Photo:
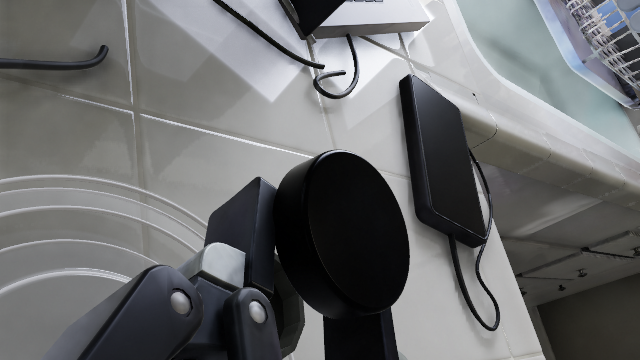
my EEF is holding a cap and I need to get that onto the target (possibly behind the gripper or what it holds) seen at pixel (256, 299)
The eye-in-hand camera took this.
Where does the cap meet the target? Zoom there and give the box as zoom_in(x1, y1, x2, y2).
zoom_in(140, 10, 490, 360)
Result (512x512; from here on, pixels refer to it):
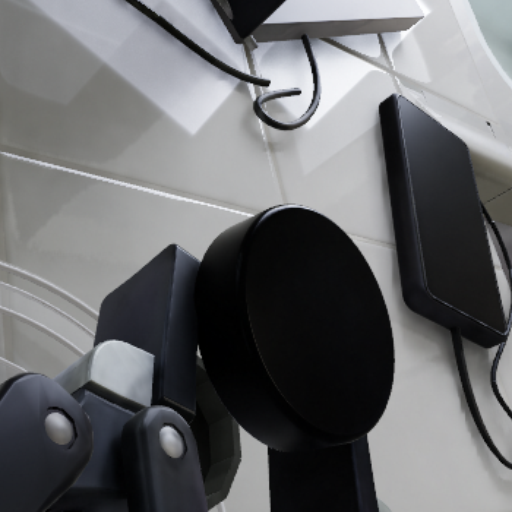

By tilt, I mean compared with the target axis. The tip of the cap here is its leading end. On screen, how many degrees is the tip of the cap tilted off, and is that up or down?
8°, up
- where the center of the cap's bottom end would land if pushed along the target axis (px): [184, 385]
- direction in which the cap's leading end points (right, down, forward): [-0.73, 0.31, 0.61]
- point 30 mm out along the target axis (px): [264, 374]
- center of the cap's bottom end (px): [279, 333]
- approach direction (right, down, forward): [-0.66, 0.44, 0.61]
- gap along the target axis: 30.7 mm
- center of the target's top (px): [169, 423]

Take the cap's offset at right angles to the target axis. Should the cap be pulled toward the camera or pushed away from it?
pulled
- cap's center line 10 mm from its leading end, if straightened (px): [315, 313]

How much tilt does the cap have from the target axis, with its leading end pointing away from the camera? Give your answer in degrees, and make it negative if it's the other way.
-1

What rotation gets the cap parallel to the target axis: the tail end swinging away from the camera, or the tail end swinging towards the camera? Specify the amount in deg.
towards, 1°
